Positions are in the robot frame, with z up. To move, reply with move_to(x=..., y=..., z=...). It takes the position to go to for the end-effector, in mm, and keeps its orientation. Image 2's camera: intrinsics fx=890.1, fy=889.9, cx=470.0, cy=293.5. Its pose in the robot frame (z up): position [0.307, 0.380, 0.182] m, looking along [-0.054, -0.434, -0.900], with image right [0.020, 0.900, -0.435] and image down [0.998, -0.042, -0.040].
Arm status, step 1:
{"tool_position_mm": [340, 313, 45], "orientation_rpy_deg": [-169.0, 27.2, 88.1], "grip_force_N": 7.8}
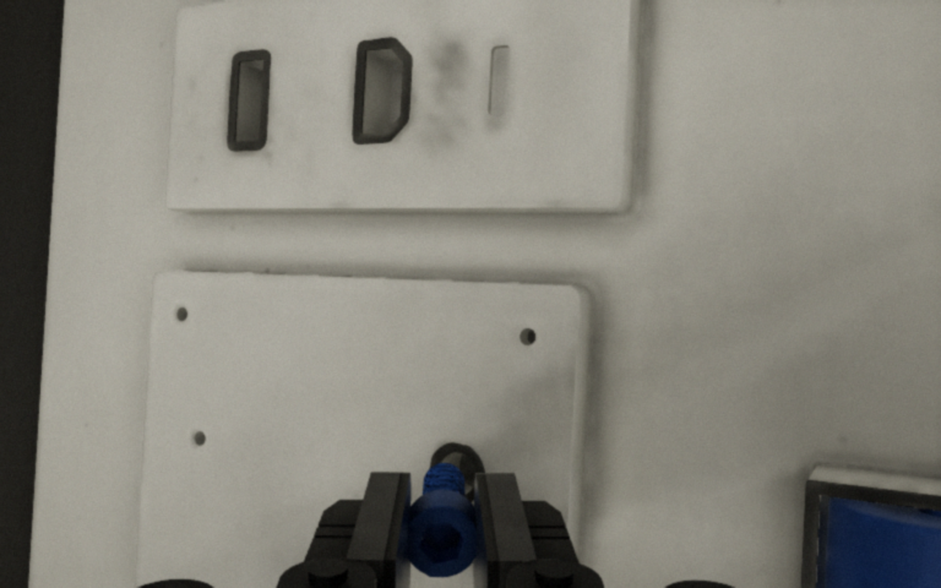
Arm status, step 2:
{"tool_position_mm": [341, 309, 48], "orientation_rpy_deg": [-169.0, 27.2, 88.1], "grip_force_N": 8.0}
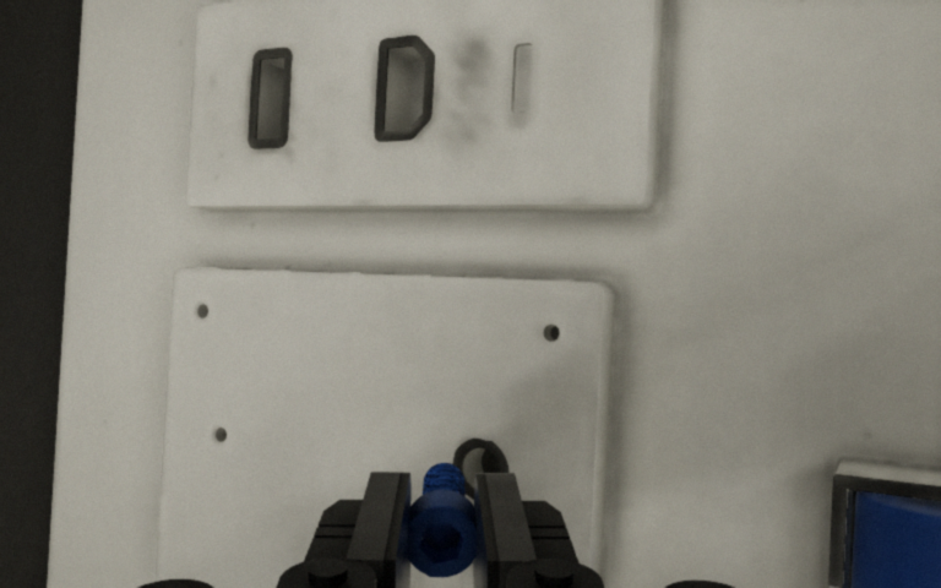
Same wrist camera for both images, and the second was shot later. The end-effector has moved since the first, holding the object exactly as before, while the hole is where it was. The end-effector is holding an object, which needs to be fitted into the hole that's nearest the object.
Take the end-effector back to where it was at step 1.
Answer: move_to(x=340, y=313, z=45)

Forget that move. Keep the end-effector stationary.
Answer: move_to(x=341, y=309, z=48)
